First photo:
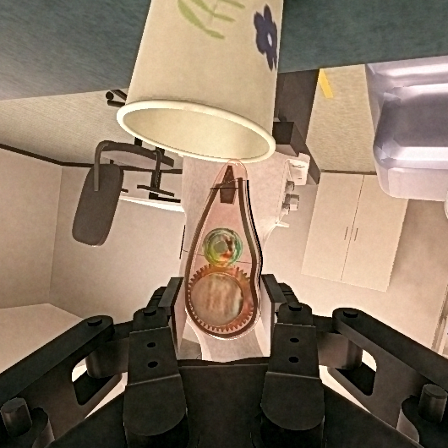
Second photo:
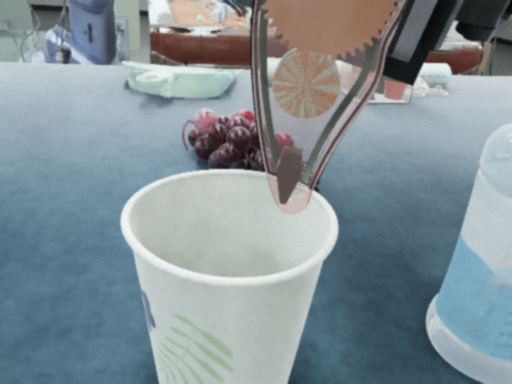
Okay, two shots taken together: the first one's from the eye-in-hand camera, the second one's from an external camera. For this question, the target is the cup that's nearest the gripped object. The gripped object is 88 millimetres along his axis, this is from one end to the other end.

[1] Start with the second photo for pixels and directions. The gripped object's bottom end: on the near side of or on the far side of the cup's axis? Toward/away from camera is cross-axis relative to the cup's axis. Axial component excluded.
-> Near side

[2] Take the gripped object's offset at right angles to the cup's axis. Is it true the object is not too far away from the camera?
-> Yes

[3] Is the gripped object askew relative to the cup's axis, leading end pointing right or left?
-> Left

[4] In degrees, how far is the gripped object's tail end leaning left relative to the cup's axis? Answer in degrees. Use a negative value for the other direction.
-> -6

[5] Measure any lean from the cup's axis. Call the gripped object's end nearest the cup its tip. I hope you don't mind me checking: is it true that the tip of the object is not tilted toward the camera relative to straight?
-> Yes

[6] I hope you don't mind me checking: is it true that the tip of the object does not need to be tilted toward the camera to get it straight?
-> No

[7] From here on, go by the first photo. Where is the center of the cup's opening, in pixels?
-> [200, 141]

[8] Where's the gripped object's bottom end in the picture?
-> [235, 160]

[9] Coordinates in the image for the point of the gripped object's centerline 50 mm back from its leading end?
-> [228, 262]

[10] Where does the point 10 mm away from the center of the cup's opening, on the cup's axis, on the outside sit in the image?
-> [197, 162]

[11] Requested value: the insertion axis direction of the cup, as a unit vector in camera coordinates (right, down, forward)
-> [0.17, -0.98, -0.12]

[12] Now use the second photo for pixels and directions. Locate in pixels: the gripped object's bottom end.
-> [288, 207]

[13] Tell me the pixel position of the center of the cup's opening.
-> [235, 212]

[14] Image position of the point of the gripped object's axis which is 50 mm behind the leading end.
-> [324, 58]

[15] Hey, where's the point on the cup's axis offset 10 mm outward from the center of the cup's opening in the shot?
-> [236, 187]

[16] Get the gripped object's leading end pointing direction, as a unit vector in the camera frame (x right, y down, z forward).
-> [-0.17, 0.86, 0.48]

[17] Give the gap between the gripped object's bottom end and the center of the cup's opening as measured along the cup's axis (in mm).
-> 6 mm

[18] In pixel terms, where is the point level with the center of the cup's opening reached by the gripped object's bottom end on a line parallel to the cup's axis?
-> [286, 223]

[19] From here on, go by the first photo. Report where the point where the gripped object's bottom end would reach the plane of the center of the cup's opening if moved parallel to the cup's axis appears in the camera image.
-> [238, 147]
